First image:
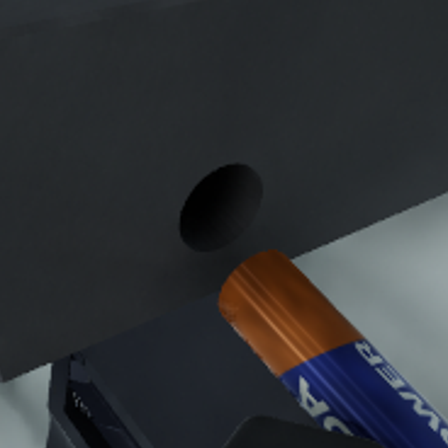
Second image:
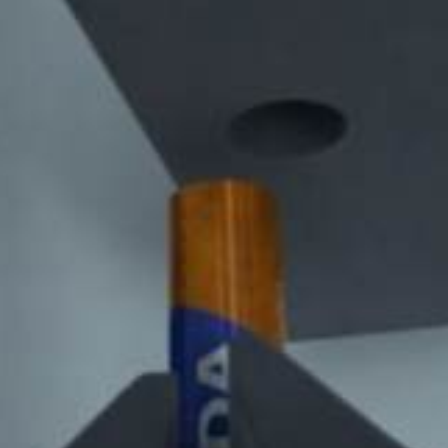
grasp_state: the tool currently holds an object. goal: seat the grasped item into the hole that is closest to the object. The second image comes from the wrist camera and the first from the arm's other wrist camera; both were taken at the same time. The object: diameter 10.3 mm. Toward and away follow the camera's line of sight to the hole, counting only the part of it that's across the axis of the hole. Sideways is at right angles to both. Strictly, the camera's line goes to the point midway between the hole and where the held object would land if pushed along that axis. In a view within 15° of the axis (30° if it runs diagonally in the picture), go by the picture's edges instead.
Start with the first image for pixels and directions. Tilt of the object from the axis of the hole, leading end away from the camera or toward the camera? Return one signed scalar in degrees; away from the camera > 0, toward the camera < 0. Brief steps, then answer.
If it were straight, the object would be seen about 56° from end-on
It's seen about 57° from end-on
Its back end leans 57 - 56 = 1° away from the camera, so its leading end points toward the camera
Answer: -1
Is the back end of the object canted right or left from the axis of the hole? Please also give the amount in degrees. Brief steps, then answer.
Leading end at x=247, y=278
20 mm back along its center line: x=353, y=393
If it were straight, that would be at x=354, y=391
The difference has a component of 1.7 px left
At about 9.18 px/mm, that's 1.7 / 9.18 = 0.2 mm
Its back end leans asin(0.2 / 20) = 1° that way, so its leading end points right
Answer: 1 deg left
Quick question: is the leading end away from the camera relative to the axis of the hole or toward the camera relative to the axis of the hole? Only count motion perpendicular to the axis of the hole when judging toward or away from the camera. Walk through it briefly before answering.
The first image: leading end at x=247, y=278, hole at x=222, y=209
The second image: leading end at x=222, y=190, hole at x=286, y=129
Let g be the gap along the axis, d the offset away from the first image's camera, and s the offset to the right in the first image
s ≈ -3.4 mm
In the first image it looks 7.5 mm out along the axis: 0.78 g + 0.63 d + 0.02 s = 7.5
In the second image it looks -6.4 mm across the axis (right is positive): -0.73 d + 0.69 s = -6.4
Solving: g = 5.2 mm, d = 5.6 mm
Answer: away
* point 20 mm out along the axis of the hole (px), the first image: x=332, y=322
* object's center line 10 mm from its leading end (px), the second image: x=225, y=291
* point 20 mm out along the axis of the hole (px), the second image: x=301, y=333
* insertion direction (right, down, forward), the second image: [-0.04, -0.89, 0.45]
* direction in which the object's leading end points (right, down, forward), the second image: [-0.02, -0.89, 0.45]
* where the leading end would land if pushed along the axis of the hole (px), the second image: x=219, y=141
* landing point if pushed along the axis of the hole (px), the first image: x=222, y=252
